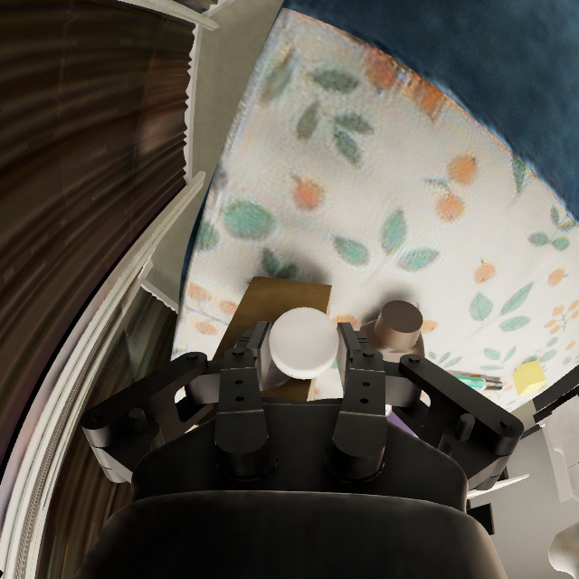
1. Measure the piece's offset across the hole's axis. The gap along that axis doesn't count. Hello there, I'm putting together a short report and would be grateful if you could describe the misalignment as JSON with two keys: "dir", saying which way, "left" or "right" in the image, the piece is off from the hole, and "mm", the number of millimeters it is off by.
{"dir": "right", "mm": 23.9}
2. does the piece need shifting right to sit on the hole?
no
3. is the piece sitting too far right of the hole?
yes
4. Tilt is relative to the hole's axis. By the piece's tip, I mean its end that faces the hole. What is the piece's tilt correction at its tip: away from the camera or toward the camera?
The tip needs 20° toward the camera.
